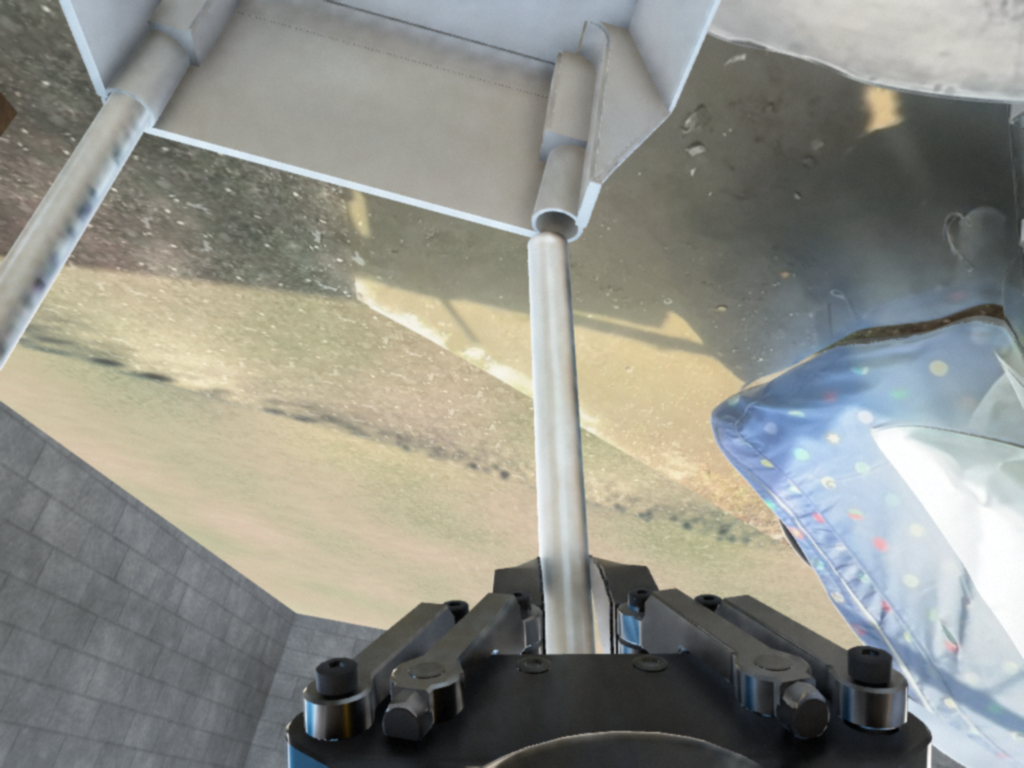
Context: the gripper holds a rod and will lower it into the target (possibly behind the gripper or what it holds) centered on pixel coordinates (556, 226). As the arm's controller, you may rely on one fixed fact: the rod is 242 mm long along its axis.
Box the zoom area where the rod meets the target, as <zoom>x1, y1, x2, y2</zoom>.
<zoom>430, 130, 660, 360</zoom>
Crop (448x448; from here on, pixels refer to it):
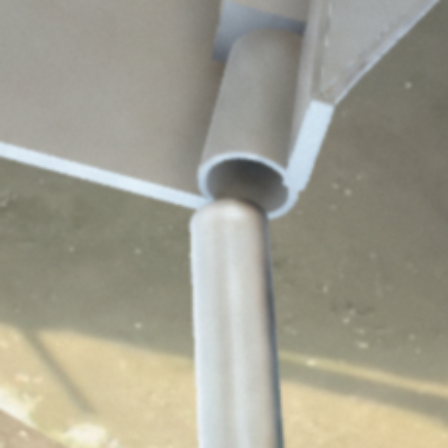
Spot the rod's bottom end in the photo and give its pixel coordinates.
(229, 222)
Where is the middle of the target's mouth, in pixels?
(247, 187)
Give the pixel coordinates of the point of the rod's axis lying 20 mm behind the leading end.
(234, 312)
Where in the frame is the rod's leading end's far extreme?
(223, 246)
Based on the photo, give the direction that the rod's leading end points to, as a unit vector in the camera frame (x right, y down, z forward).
[-0.02, -0.88, 0.48]
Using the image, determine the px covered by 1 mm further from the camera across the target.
3.6
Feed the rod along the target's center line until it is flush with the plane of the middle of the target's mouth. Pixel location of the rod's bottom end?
(233, 205)
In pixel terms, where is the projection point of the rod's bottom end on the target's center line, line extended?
(242, 204)
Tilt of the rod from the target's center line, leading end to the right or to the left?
left
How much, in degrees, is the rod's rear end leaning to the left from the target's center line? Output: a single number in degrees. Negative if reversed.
-13.5
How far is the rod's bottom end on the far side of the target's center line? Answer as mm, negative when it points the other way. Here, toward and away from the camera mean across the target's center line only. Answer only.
+5.9
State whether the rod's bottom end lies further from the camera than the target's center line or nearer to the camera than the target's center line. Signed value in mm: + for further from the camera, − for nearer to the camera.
+5.9
